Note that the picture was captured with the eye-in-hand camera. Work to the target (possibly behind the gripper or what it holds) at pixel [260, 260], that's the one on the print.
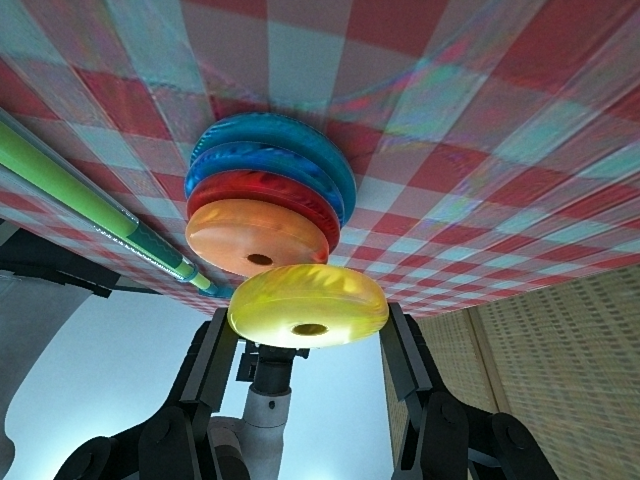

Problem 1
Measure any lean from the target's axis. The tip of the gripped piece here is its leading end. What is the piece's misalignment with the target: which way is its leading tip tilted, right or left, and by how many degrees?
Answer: Left, 4 degrees
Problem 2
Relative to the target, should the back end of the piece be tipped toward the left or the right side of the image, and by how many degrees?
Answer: Toward the left side, 4 degrees
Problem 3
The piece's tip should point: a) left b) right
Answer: b
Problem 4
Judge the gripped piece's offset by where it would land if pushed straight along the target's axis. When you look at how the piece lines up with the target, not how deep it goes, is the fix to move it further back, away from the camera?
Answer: Yes
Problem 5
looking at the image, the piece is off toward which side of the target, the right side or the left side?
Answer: the right side
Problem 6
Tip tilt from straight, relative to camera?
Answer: 12° away from the camera.
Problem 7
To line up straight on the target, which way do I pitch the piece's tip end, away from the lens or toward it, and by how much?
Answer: Toward the lens, 12°
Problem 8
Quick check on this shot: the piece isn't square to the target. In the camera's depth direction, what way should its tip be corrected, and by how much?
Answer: Toward the camera, 12°
